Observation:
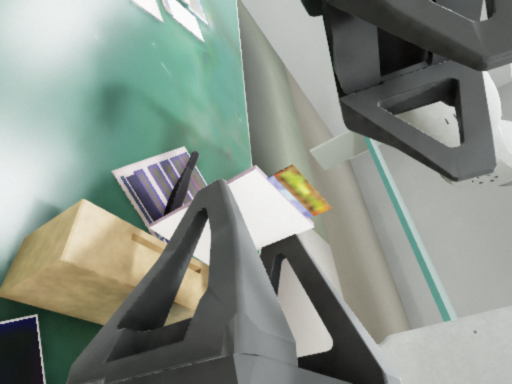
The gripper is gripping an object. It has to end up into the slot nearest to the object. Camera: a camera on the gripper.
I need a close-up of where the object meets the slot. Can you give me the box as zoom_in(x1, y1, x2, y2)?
zoom_in(30, 60, 310, 340)
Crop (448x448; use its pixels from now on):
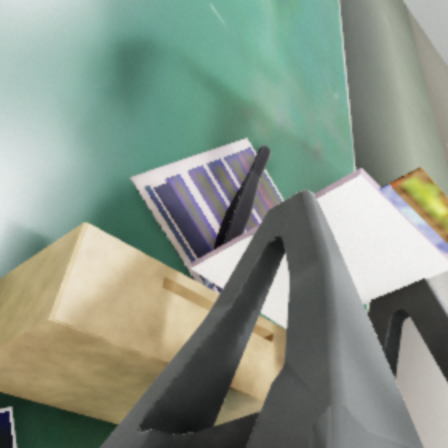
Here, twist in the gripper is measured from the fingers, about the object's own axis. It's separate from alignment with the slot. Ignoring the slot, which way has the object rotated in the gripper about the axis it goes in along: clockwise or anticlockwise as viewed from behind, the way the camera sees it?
clockwise
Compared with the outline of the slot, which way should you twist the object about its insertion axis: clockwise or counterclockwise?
Twist it counterclockwise.
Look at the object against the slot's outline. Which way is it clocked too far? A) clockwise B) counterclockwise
A
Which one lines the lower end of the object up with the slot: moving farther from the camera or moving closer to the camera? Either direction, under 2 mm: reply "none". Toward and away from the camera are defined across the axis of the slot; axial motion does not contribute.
closer
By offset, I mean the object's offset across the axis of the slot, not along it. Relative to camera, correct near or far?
Near
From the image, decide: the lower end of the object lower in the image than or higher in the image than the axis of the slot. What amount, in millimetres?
0.4 mm higher
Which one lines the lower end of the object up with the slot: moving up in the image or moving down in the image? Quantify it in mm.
0.4 mm down
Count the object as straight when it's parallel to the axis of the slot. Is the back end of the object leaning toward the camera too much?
Yes
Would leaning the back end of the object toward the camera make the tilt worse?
Yes
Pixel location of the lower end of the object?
x=246, y=300
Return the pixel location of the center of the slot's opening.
x=223, y=312
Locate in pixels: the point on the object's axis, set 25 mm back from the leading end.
x=304, y=273
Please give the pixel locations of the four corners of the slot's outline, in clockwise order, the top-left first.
x=164, y=276, x=273, y=332, x=272, y=342, x=162, y=287
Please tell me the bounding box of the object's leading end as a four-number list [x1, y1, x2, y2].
[190, 261, 293, 333]
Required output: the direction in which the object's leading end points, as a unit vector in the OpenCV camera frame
[-0.80, 0.40, 0.45]
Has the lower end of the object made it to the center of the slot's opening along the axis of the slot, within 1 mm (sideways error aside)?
no
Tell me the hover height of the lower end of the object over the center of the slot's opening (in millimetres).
4.8
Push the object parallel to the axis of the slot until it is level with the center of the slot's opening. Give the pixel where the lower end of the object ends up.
x=235, y=305
